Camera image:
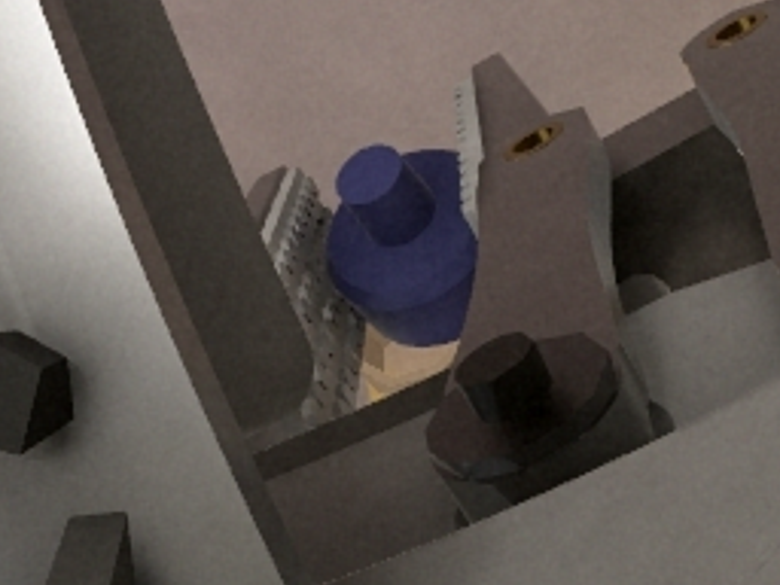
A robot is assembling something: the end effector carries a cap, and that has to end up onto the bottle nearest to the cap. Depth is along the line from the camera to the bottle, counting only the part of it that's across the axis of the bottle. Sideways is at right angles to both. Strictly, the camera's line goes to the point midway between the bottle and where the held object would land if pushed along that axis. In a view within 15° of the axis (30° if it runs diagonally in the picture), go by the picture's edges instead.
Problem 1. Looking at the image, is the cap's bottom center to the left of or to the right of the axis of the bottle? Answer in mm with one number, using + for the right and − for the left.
8

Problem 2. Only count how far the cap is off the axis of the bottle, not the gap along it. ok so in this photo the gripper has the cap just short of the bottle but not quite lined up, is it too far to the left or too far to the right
too far to the right
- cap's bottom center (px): [442, 266]
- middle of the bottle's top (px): [413, 326]
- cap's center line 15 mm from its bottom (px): [393, 205]
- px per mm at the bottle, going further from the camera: 5.0
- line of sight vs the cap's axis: 41°
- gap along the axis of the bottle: 9 mm
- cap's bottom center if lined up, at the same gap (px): [386, 293]
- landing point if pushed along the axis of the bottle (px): [468, 300]
